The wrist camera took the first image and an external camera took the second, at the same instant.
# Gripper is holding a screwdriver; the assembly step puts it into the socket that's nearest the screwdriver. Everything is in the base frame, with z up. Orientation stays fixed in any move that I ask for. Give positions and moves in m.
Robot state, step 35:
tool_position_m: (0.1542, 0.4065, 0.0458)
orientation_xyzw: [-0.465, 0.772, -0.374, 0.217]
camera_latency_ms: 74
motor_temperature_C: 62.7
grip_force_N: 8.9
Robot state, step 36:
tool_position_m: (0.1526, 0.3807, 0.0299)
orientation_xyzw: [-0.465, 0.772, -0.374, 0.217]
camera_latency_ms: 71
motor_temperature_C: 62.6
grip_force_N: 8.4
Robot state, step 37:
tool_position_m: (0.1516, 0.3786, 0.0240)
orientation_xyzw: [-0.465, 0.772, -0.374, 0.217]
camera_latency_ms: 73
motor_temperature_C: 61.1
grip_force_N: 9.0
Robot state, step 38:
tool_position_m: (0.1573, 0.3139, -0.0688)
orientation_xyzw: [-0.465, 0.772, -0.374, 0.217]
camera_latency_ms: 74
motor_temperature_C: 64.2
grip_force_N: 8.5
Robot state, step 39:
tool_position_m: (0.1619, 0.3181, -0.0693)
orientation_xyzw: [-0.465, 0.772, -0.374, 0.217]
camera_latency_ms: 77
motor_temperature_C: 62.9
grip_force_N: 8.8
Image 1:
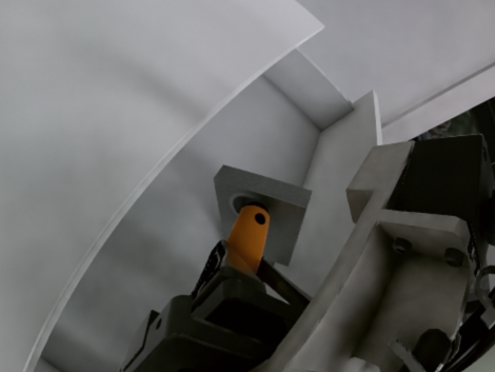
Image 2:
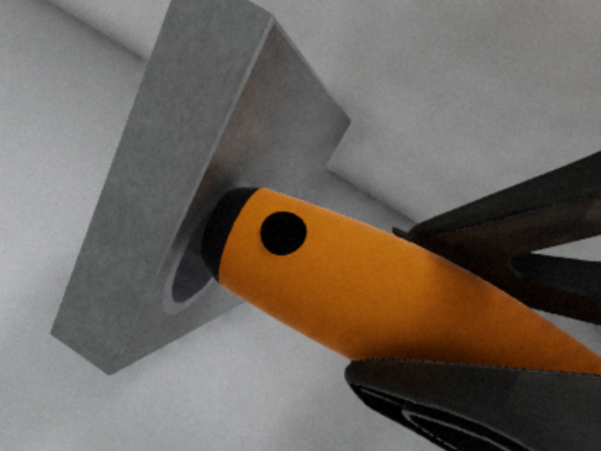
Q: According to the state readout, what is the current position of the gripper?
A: (0.1619, 0.3181, -0.0693)
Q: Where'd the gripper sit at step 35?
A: (0.1542, 0.4065, 0.0458)
